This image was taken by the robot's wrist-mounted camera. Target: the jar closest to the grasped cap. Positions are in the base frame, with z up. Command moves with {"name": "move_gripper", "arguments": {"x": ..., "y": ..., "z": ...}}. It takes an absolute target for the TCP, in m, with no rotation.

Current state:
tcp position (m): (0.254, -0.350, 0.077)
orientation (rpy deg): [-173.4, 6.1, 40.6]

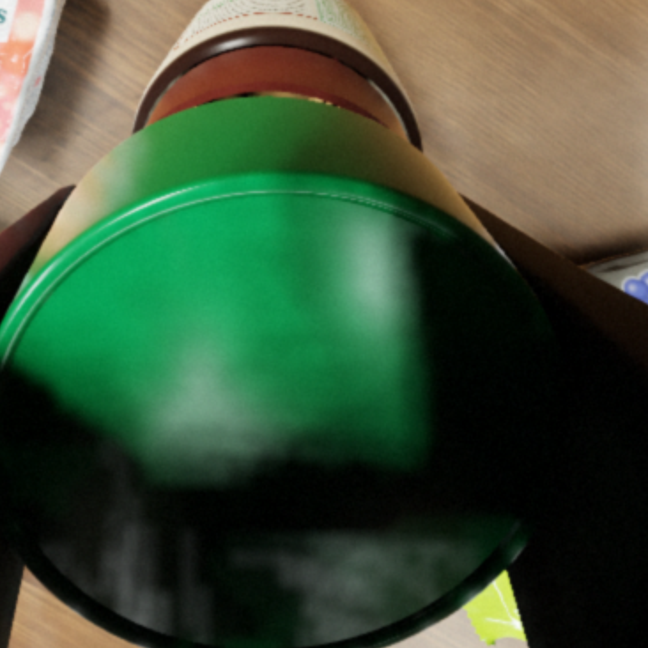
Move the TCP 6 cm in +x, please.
{"name": "move_gripper", "arguments": {"x": 0.314, "y": -0.350, "z": 0.077}}

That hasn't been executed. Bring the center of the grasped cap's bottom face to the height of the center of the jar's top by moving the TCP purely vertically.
{"name": "move_gripper", "arguments": {"x": 0.254, "y": -0.350, "z": 0.059}}
